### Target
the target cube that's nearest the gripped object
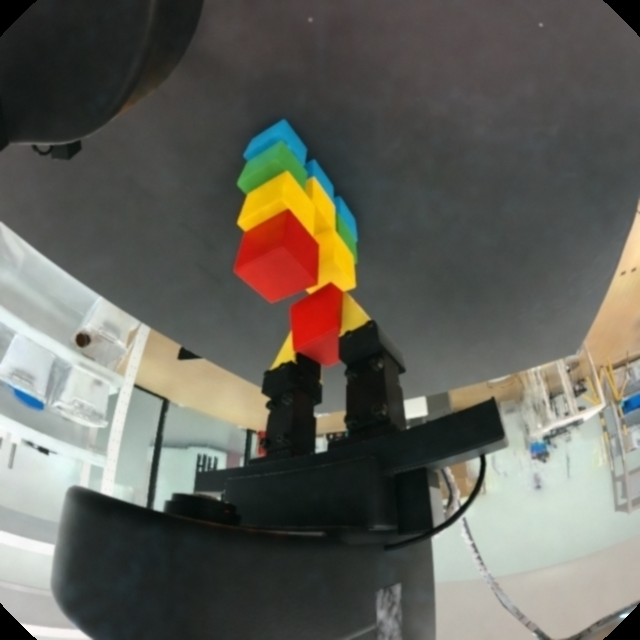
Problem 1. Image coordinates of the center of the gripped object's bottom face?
(325, 305)
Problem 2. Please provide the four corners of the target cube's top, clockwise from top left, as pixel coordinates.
(291, 276), (334, 259), (356, 288), (316, 301)
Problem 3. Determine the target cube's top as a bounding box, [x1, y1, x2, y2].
[291, 259, 356, 301]
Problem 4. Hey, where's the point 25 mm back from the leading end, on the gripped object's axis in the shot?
(331, 342)
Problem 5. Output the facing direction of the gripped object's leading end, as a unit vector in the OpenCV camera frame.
[-0.10, -0.82, 0.57]
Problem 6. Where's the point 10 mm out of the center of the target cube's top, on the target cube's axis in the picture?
(324, 294)
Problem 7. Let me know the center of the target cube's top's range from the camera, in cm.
18.7 cm
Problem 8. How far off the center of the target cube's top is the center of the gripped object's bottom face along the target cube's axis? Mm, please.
21.3 mm
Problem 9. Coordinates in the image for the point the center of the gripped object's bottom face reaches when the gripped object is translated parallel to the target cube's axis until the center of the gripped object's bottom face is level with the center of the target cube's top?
(326, 277)
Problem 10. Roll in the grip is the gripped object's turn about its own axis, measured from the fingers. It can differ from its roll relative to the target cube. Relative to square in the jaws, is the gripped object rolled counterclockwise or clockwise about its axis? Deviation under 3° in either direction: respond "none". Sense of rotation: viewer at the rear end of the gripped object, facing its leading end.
none
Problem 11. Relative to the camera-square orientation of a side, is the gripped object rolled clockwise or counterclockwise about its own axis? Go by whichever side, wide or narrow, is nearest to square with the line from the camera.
counterclockwise
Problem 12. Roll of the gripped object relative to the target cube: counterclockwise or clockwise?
counterclockwise
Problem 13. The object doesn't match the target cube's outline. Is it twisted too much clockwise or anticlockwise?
anticlockwise
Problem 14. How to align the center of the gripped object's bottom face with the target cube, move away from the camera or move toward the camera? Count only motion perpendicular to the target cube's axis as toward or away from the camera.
away
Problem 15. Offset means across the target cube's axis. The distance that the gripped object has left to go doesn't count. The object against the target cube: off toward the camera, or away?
toward the camera
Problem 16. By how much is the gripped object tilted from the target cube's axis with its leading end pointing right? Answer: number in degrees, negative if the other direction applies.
-7
